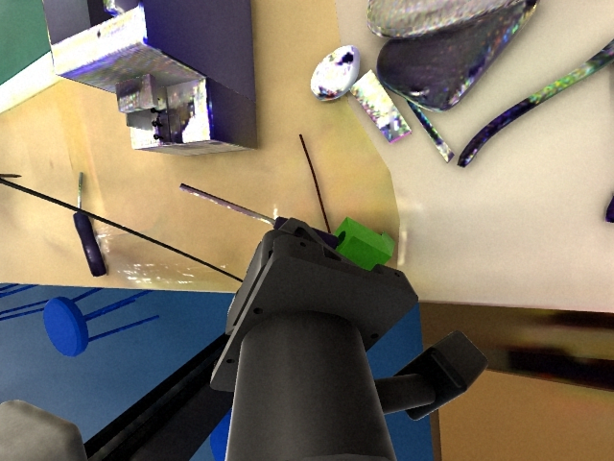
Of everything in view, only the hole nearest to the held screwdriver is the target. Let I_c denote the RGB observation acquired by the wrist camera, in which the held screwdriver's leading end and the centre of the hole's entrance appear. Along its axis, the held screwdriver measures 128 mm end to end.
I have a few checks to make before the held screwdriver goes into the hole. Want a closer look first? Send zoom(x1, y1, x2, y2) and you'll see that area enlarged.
zoom(270, 200, 370, 300)
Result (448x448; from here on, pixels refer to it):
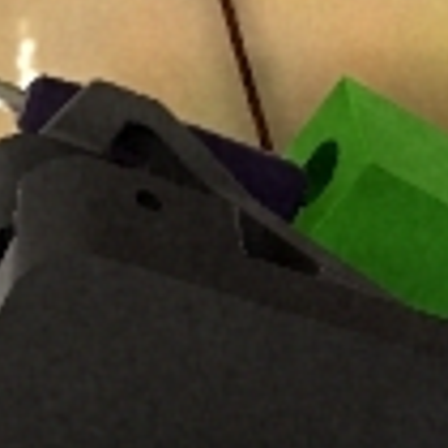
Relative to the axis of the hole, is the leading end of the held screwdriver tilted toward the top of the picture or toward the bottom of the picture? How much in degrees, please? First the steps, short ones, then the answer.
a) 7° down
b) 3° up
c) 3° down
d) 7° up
Leading end at (297, 198)
50 mm back along its center line: (55, 110)
If it were straight, that would be at (68, 78)
The difference has a component of 34.9 px toward the bottom of the picture
At about 5.59 px/mm, that's 34.9 / 5.59 = 6.2 mm
Its rear end leans asin(6.2 / 50) = 7° that way, so its leading end points toward the top of the picture
Final answer: d
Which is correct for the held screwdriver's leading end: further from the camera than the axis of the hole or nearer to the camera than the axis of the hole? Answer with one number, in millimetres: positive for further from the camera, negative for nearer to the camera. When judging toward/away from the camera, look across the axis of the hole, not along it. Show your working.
Leading end at (297, 198), hole at (317, 172)
Gap along the axis ≈ 1.6 mm
Pushed straight in, it lands at (304, 201)
Its miss has a component of 2.3 px nearer to the camera
Scale that way ≈ 2.05 px/mm
Offset = 2.3 / 2.05 = 1.1 mm
Final answer: -1.1
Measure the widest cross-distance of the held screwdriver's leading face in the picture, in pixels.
61
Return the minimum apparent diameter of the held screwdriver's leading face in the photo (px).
24
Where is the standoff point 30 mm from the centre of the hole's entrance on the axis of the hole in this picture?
(185, 101)
